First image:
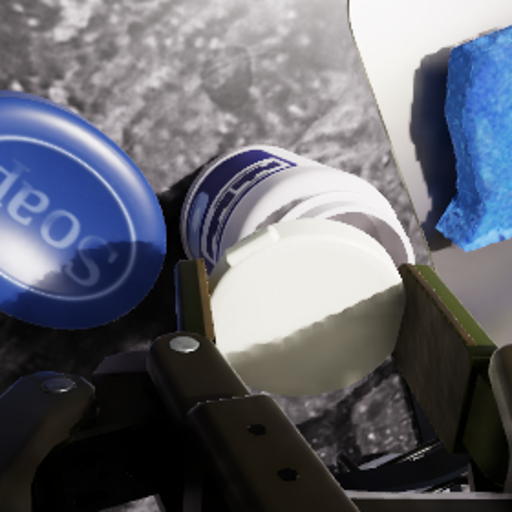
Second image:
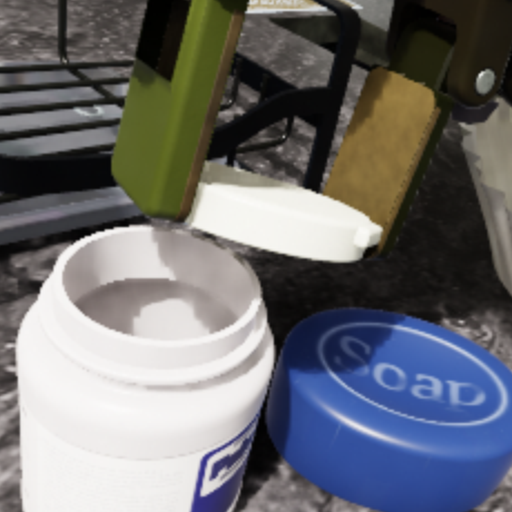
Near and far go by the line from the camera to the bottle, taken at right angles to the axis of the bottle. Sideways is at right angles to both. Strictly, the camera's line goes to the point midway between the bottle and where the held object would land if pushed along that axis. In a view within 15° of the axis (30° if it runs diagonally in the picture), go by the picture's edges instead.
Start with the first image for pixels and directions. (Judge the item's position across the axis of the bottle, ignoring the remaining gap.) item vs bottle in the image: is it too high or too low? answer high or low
low

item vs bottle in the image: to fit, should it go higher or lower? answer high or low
high

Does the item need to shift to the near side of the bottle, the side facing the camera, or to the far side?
far

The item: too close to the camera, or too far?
Too close

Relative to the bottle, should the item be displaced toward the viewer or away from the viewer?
Away from the viewer

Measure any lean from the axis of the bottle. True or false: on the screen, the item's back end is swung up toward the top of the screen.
False

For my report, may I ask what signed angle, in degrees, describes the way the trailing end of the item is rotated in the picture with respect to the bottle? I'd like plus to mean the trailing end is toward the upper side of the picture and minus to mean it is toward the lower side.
-22°

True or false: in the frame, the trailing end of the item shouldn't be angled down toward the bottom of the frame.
True
